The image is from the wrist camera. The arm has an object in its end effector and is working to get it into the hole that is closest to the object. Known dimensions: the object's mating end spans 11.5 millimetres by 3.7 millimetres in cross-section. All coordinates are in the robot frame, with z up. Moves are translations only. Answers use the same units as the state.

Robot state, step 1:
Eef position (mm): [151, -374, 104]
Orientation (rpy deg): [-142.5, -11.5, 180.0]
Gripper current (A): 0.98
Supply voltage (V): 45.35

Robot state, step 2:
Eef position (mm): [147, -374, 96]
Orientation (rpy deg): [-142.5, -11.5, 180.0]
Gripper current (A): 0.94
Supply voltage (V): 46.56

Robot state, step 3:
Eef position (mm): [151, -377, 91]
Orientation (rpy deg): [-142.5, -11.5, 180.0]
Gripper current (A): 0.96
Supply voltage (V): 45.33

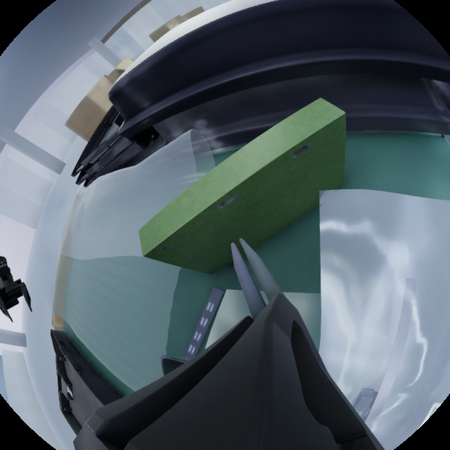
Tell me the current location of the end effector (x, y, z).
[151, -377, 91]
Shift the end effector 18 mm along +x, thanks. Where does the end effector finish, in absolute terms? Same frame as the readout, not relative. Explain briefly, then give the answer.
Now at [151, -377, 91]
Move by [18, 0, 0]
x: 151 + 18 = 169
y: -377 + 0 = -377
z: 91 + 0 = 91
Answer: [169, -377, 91]
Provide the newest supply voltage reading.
45.33 V
